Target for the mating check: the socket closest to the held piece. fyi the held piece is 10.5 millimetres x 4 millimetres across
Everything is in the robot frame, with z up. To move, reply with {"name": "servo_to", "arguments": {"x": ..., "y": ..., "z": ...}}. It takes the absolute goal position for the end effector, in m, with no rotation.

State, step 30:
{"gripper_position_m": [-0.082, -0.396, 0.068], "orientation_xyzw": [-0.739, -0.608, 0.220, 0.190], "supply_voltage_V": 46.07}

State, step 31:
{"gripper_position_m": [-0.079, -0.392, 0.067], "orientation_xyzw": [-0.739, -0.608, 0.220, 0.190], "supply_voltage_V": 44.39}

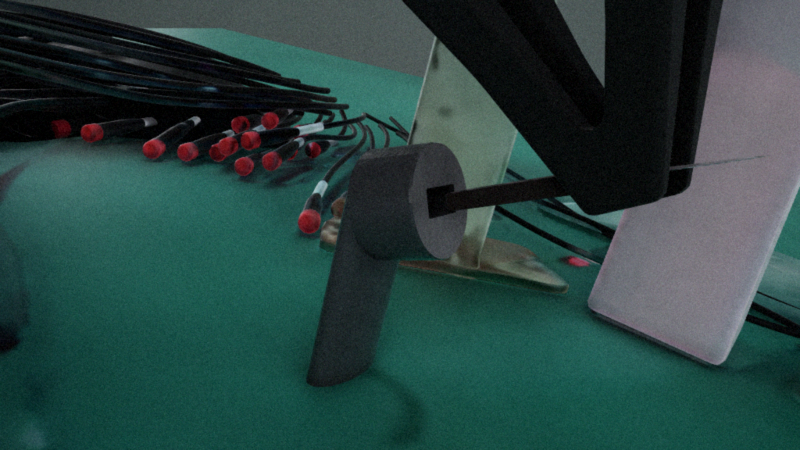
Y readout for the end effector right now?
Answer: -0.392 m

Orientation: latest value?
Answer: [-0.739, -0.608, 0.220, 0.190]

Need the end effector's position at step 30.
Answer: [-0.082, -0.396, 0.068]
